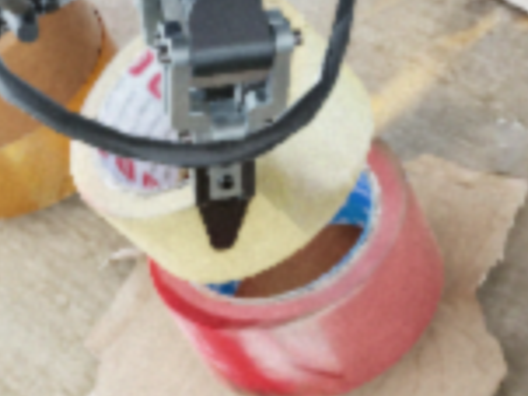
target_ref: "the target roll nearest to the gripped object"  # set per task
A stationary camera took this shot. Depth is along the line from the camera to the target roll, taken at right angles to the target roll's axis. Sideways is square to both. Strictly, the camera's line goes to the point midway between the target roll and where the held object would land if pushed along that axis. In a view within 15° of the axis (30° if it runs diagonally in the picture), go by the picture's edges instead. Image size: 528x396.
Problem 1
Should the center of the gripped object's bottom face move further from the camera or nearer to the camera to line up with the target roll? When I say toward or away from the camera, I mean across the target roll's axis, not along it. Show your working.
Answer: Leading end at (257, 167), target roll at (277, 219)
Gap along the axis ≈ 13.2 mm
Pushed straight on, it lands at (269, 189)
Its miss has a component of 30.6 px further from the camera
Scale that way ≈ 1.87 px/mm
Offset = 30.6 / 1.87 = 16.4 mm
Final answer: nearer
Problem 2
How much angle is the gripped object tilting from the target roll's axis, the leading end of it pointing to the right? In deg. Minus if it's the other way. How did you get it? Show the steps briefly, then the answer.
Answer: Leading end at (257, 167)
10 mm back along its center line: (242, 152)
If it were straight, that would be at (248, 149)
The difference has a component of 6.5 px to the left
At about 2.74 px/mm, that's 6.5 / 2.74 = 2.4 mm
Its top leans asin(2.4 / 10) = 14° that way, so its leading end points to the right
Final answer: 14
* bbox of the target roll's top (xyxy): [146, 118, 408, 329]
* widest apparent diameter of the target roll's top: 277 px
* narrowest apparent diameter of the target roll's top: 192 px
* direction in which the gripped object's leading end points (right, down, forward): [0.39, 0.54, 0.74]
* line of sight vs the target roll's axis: 45 degrees
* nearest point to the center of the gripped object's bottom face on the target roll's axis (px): (265, 197)
